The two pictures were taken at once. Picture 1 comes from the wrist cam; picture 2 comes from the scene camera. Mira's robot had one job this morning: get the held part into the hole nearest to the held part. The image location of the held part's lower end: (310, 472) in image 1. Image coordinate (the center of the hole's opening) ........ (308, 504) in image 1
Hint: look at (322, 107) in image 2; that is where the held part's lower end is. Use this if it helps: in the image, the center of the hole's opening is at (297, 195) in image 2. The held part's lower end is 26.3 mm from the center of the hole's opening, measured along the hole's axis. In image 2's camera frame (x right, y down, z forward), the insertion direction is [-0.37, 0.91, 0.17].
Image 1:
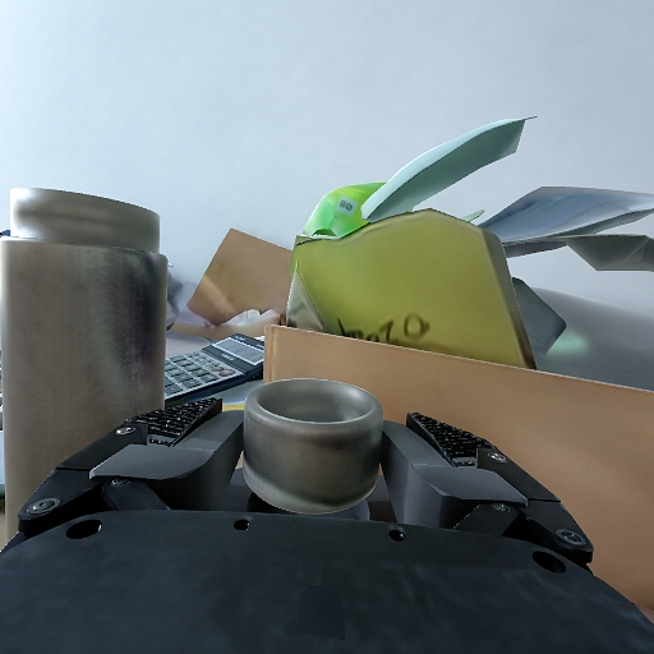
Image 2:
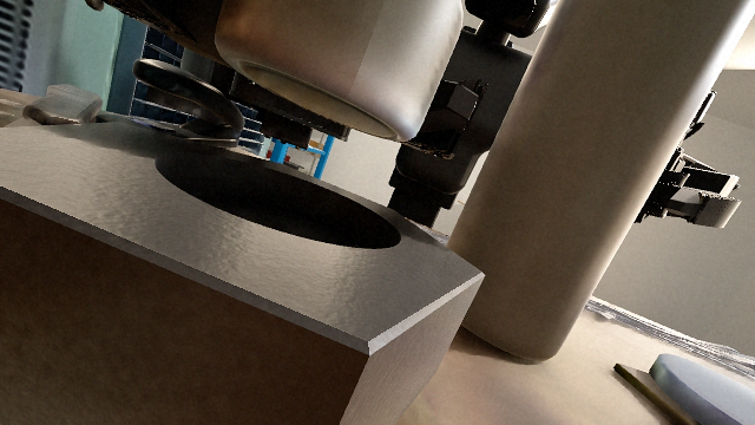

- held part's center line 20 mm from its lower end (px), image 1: (313, 431)
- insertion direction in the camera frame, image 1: [-0.08, 0.99, 0.11]
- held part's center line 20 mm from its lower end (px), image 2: (344, 43)
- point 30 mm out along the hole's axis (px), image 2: (333, 90)
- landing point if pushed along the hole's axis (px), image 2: (295, 185)
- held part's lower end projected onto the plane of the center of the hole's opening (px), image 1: (306, 524)
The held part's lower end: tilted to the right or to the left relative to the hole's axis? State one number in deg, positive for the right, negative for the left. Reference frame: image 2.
0
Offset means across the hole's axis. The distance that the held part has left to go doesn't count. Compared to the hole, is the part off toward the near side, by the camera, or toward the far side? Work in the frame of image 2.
Toward the far side, 14.7 mm.
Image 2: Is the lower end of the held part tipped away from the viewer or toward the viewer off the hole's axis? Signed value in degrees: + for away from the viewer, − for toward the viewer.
-1
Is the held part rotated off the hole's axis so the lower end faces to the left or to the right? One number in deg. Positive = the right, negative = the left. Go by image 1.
1
